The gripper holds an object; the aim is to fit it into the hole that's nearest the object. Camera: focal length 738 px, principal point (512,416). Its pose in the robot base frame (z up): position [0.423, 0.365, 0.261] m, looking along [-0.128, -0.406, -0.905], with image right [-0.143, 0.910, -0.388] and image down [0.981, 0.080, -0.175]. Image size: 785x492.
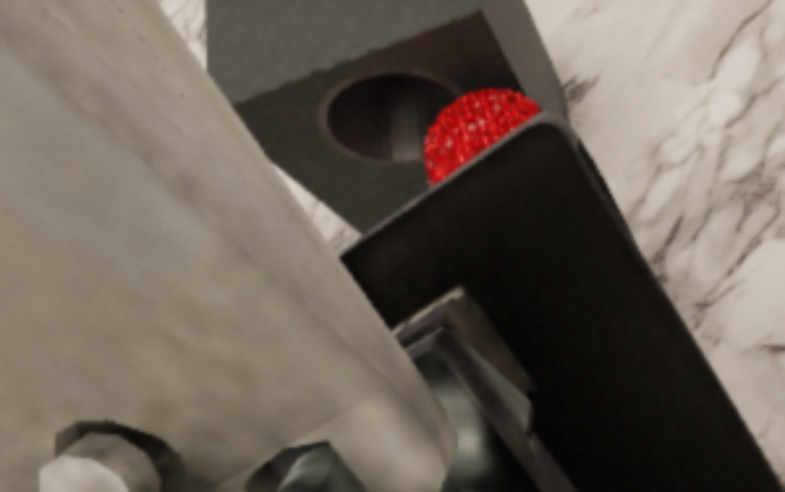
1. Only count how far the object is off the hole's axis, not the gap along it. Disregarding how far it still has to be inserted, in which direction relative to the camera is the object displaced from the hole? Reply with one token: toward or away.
toward
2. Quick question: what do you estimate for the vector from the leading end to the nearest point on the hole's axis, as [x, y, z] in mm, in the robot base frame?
[7.2, -24.1, 9.0]
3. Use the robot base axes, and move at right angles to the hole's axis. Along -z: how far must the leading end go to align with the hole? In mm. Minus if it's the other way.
-9
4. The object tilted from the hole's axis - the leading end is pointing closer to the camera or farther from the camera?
Farther
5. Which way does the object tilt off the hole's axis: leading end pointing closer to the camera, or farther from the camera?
Farther
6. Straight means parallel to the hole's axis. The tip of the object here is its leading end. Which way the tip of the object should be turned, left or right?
It should be turned to the right.
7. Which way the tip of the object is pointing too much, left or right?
It points too much to the left.
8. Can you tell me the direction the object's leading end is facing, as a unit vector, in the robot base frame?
[-0.85, -0.46, -0.24]
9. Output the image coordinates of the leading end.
(486,142)
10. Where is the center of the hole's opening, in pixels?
(396,121)
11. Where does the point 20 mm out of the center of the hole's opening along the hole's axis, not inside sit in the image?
(402,178)
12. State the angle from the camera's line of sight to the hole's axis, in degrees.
53.8°
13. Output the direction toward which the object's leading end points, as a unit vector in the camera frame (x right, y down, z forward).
[-0.20, -0.83, 0.51]
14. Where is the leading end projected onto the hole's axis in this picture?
(400,154)
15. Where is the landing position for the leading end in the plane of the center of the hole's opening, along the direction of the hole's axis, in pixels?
(482,108)
